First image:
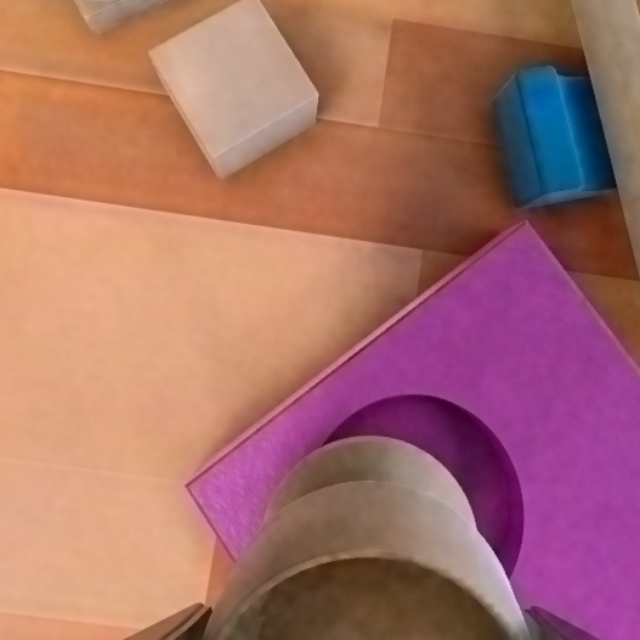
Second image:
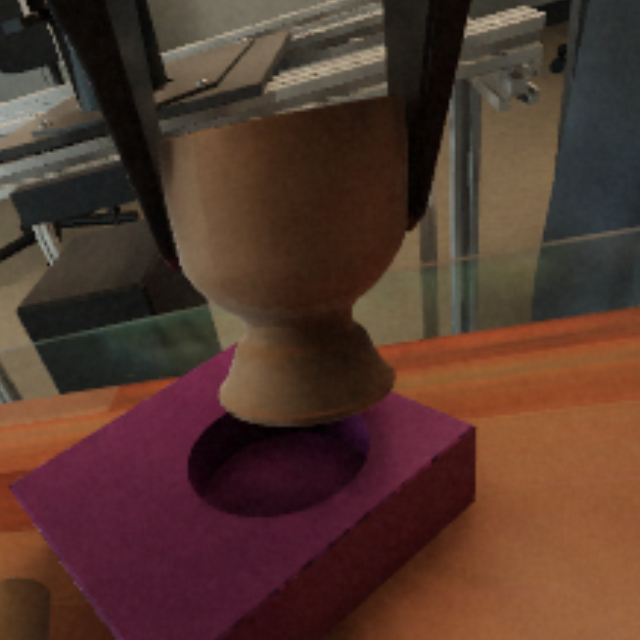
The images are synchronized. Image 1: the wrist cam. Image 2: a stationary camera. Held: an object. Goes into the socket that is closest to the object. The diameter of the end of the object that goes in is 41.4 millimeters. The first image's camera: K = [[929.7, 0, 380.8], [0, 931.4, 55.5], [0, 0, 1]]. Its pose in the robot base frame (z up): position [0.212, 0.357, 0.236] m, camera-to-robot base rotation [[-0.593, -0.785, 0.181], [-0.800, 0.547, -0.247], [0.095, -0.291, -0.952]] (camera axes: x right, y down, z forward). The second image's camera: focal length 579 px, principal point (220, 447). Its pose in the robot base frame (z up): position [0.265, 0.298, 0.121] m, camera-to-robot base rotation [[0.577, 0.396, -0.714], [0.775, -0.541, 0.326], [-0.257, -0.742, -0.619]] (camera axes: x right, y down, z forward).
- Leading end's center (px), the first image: (368, 543)
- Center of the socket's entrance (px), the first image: (413, 514)
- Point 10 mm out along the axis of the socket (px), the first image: (419, 523)
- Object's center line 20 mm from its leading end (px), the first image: (367, 596)
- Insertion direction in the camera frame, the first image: [-0.09, 0.29, 0.95]
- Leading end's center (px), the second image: (305, 389)
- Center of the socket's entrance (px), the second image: (275, 448)
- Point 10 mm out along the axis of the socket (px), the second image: (267, 417)
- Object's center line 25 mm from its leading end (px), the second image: (294, 285)
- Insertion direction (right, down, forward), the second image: [0.26, 0.74, 0.62]
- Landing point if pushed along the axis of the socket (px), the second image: (314, 433)
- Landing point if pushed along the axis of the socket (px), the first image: (363, 529)
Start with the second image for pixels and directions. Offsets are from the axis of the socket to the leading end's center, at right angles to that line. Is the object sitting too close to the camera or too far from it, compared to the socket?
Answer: Too far
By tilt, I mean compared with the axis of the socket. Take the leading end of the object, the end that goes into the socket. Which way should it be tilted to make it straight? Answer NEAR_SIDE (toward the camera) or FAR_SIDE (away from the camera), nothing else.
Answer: FAR_SIDE
